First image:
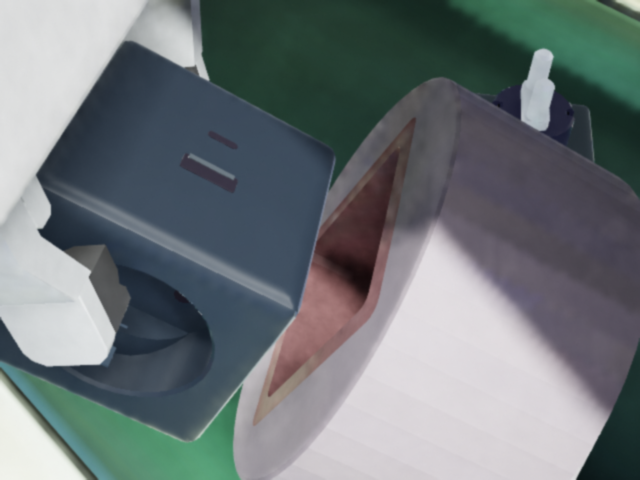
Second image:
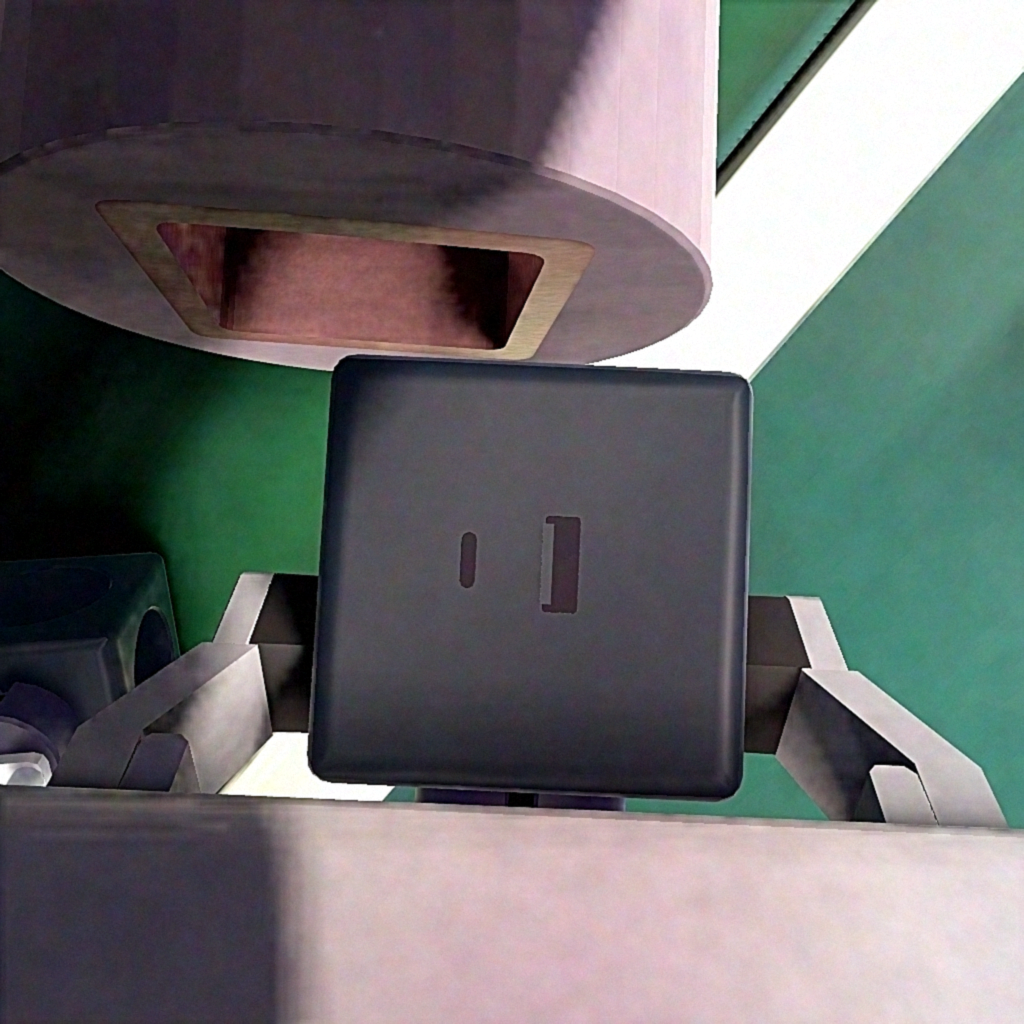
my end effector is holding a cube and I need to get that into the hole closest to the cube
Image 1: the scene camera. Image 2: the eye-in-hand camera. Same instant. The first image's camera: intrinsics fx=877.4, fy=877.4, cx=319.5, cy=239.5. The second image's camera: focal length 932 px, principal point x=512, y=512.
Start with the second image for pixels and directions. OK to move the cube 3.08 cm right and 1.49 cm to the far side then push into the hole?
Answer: No. That move goes the wrong way. Turn the cube 8° clockwise, as seen from its rear end. Move the cube 3.08 cm left and 1.49 cm to the far side. Then guide it straight in.
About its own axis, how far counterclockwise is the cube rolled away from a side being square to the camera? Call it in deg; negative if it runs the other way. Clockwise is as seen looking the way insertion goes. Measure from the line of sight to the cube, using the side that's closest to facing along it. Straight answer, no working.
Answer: -1
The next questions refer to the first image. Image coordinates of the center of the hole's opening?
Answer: x=333, y=272
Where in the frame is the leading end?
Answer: x=271, y=298
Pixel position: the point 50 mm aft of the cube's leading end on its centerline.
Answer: x=75, y=202
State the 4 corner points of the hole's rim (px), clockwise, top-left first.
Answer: x=402, y=141, x=366, y=303, x=265, y=401, x=309, y=249
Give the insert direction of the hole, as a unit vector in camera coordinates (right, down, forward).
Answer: [0.87, 0.44, 0.22]
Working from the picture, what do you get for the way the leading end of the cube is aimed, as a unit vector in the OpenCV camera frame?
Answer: [0.87, 0.45, 0.21]
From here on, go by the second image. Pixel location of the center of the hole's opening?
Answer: x=360, y=297
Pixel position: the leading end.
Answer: x=538, y=396
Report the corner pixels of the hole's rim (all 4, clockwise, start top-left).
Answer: x=149, y=219, x=548, y=253, x=503, y=350, x=222, y=330
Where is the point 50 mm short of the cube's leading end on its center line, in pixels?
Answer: x=524, y=708
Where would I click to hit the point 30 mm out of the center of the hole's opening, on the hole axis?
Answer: x=351, y=465
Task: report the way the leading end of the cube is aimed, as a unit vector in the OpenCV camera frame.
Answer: [0.05, -1.00, 0.08]
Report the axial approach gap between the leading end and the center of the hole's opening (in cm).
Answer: 1.90 cm
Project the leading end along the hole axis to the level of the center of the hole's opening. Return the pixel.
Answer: x=543, y=282
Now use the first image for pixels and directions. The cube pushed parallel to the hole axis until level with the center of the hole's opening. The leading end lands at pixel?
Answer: x=340, y=332
